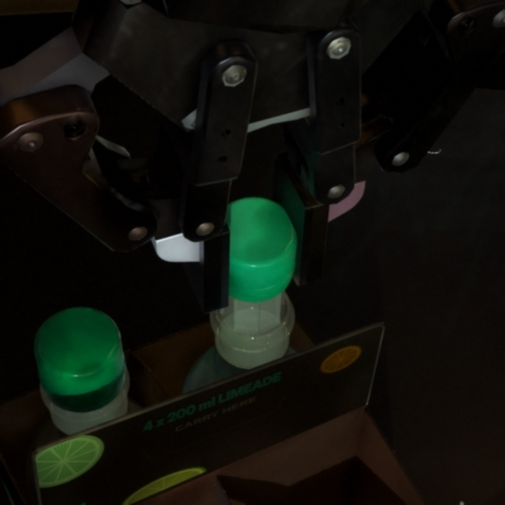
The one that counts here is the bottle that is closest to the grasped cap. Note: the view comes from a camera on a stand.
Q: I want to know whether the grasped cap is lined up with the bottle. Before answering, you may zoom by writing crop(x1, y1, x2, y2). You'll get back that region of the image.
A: crop(180, 210, 310, 340)
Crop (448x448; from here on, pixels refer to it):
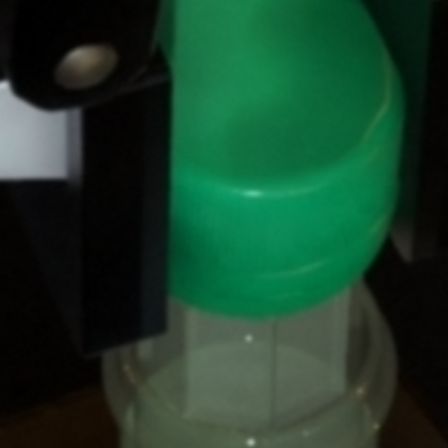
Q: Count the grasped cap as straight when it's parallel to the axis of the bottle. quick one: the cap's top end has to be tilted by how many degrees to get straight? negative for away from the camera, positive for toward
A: -5.6°
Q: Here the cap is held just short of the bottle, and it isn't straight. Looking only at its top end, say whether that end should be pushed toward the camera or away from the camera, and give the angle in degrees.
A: Away from the camera, 5.6°
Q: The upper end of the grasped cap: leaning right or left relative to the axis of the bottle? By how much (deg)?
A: Right, 1.3°
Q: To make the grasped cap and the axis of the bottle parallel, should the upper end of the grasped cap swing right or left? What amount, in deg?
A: Left, 1.3°
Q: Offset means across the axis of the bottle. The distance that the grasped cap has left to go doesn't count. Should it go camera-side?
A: Yes.
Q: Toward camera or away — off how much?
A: 1 mm away from the camera.
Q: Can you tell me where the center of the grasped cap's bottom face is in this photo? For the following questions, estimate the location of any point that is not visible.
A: (250, 198)
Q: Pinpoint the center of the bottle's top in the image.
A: (251, 233)
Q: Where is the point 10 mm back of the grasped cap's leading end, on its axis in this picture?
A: (253, 134)
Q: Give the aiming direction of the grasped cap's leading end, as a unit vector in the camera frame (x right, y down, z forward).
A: [-0.03, 0.55, 0.84]
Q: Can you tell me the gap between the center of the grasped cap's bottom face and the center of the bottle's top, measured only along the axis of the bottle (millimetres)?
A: 4 mm
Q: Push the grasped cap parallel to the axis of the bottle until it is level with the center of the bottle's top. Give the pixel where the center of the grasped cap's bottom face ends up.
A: (249, 226)
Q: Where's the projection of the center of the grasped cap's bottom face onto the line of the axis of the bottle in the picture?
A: (251, 204)
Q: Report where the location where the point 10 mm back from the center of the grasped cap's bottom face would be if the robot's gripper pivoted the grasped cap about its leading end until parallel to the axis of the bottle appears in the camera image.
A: (251, 125)
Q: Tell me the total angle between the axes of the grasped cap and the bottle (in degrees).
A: 5.8°
